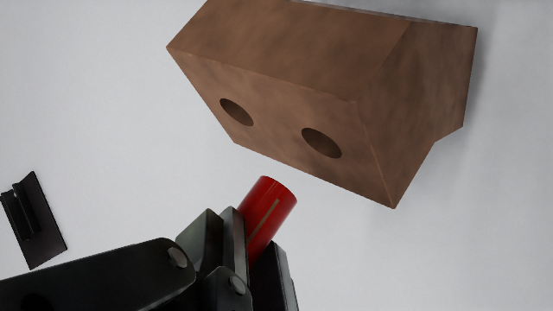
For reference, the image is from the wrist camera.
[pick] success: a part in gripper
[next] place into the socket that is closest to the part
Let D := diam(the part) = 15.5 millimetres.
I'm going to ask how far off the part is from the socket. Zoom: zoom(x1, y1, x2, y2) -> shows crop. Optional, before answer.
zoom(190, 90, 360, 260)
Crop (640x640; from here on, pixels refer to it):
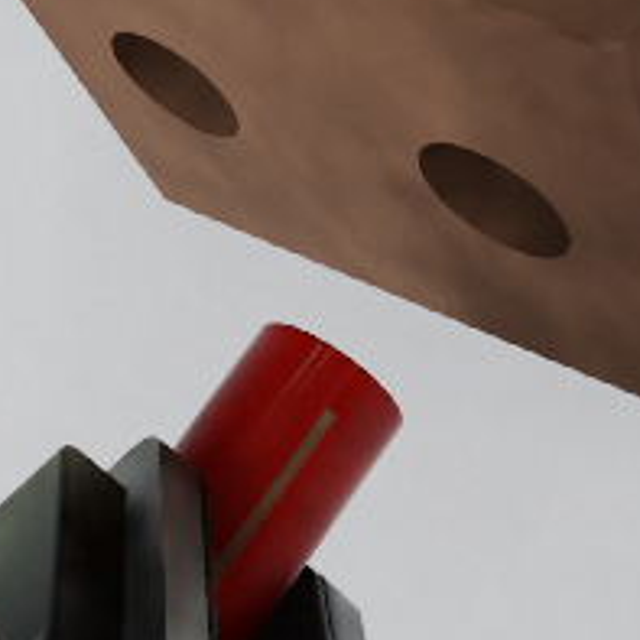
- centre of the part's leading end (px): [333, 374]
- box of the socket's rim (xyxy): [418, 142, 570, 258]
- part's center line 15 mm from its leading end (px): [237, 508]
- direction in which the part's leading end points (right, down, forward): [0.56, -0.76, 0.32]
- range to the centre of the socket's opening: 17.2 cm
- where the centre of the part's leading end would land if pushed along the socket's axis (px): [462, 189]
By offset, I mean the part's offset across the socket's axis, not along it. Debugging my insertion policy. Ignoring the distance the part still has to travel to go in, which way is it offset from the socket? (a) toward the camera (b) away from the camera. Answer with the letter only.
b
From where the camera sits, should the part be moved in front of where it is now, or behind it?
in front
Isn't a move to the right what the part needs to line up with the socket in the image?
Yes
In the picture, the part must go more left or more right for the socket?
More right
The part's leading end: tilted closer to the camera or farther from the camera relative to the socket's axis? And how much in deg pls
farther, 1°
